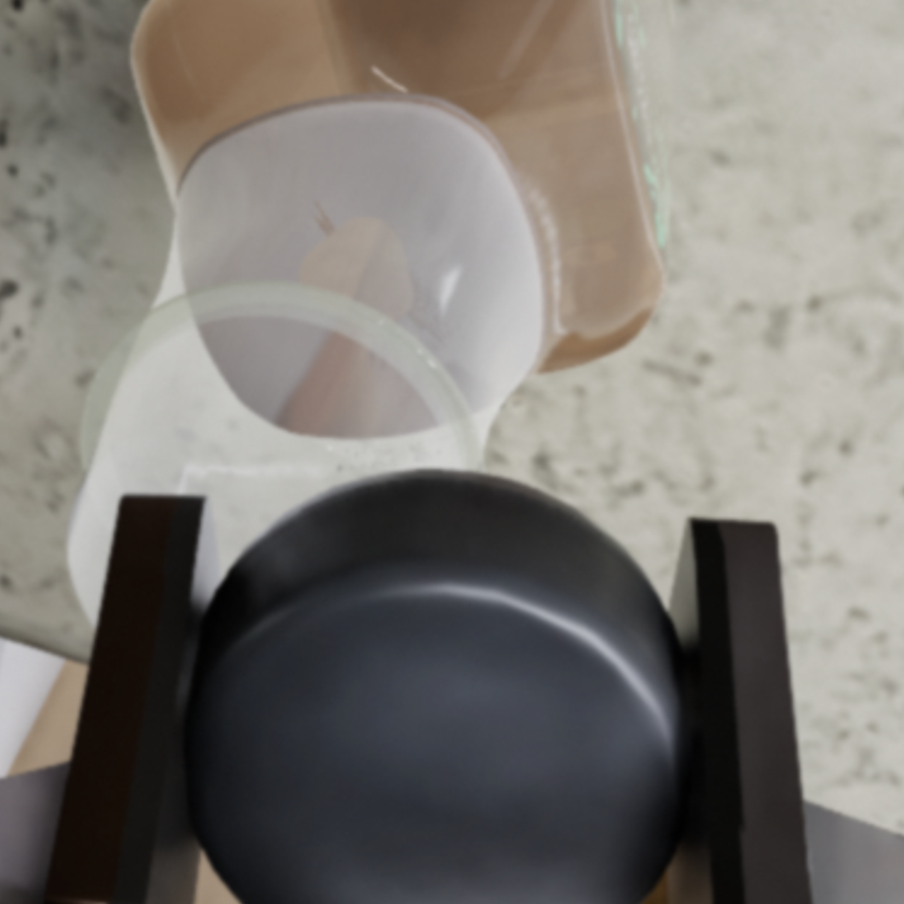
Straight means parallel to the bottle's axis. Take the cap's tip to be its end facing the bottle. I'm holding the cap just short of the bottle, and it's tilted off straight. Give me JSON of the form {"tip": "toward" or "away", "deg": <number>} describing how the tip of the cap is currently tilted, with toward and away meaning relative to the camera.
{"tip": "away", "deg": 7}
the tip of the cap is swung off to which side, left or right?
left
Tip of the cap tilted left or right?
Left
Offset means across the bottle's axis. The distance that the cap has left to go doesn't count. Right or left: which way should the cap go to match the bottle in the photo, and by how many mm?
Left, 18.5 mm
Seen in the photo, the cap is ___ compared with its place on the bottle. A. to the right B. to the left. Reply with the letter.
A
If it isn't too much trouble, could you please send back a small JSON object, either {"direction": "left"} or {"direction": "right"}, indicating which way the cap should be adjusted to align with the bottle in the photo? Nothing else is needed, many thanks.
{"direction": "left"}
